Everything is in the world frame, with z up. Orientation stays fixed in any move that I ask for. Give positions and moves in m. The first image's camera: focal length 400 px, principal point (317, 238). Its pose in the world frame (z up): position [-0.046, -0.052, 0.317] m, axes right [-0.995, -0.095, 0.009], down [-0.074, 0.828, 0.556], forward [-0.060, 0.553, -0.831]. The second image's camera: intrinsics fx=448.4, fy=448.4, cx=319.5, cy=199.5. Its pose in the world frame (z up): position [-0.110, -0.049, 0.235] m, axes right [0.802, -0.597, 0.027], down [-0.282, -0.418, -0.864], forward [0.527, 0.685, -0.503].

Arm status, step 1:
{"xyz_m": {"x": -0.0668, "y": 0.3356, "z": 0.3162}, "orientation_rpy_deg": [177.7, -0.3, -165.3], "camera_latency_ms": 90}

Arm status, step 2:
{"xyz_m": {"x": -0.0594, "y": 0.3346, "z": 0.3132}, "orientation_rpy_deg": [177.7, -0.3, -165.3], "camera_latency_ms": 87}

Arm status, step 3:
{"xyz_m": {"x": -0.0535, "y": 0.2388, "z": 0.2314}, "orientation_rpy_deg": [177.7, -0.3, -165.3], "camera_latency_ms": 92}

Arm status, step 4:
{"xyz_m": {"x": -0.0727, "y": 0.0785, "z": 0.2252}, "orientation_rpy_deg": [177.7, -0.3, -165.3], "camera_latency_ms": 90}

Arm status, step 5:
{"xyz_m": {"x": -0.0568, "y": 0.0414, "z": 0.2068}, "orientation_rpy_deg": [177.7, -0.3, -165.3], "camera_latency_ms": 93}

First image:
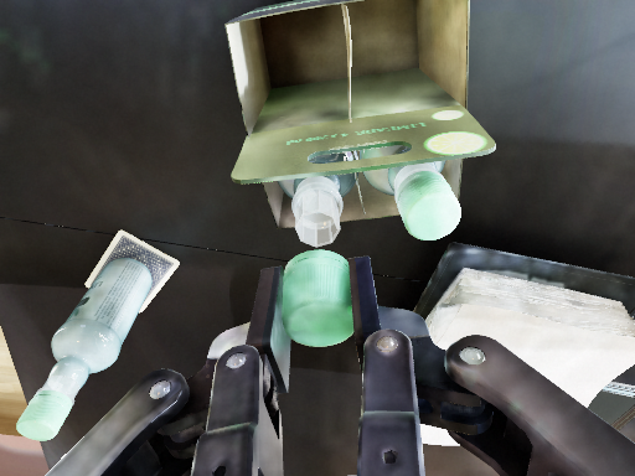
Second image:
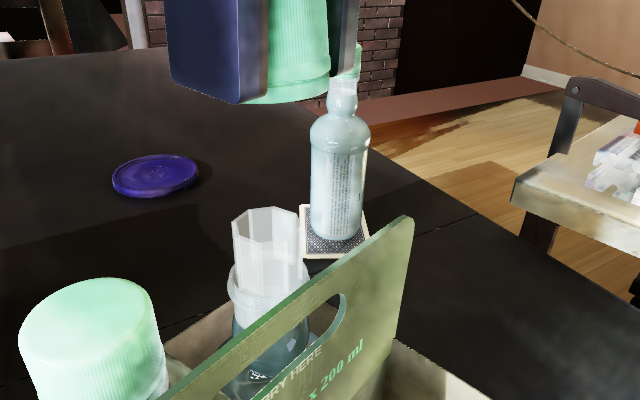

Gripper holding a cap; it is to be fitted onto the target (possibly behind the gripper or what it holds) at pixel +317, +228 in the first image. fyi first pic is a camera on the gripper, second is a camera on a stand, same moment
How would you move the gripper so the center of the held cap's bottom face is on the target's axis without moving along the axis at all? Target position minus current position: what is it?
{"x": -0.0007, "y": 0.0055, "z": 0.0000}
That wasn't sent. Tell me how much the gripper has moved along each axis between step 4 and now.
{"x": 0.0159, "y": -0.0371, "z": -0.0184}
